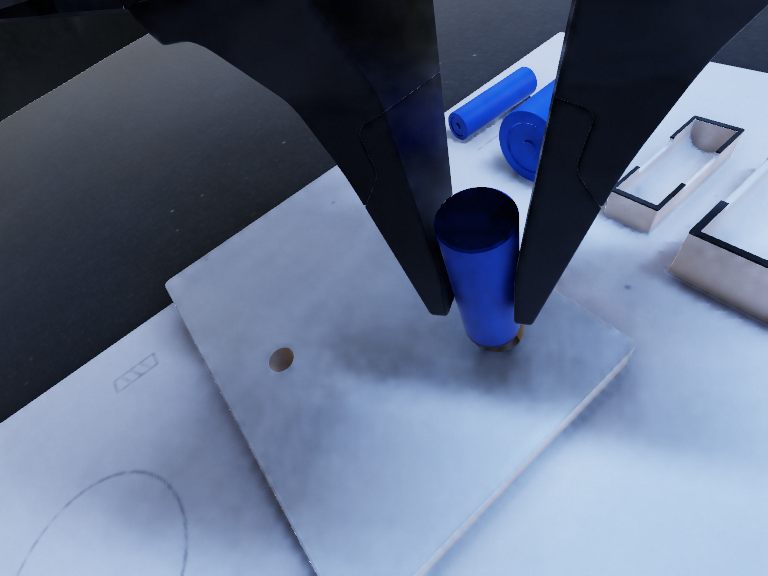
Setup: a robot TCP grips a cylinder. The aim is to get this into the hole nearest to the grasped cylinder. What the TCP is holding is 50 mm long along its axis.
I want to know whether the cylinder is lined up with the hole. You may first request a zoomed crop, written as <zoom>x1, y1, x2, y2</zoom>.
<zoom>400, 150, 680, 430</zoom>
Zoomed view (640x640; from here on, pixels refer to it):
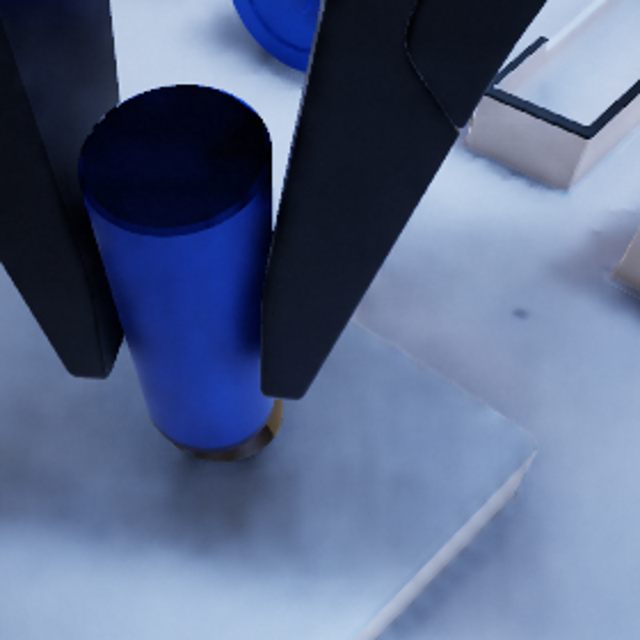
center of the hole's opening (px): [218, 406]
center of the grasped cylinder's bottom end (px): [208, 395]
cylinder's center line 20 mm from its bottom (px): [197, 322]
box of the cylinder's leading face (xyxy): [145, 340, 273, 454]
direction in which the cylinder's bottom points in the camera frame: [0.28, 0.48, 0.83]
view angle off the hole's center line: 30°
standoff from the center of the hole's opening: 8.7 mm
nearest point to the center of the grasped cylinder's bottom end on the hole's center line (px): [217, 373]
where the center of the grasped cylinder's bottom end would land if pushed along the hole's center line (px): [209, 427]
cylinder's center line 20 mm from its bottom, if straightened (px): [204, 305]
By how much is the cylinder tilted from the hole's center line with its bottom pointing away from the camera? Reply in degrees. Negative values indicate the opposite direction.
7
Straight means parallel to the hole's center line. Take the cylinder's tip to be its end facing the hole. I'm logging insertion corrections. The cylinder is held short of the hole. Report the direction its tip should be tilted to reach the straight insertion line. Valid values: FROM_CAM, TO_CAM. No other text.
TO_CAM
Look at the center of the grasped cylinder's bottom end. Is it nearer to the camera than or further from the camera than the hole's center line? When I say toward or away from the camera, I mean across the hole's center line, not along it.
nearer
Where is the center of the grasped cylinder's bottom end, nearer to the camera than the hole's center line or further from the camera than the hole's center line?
nearer
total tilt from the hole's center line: 7°
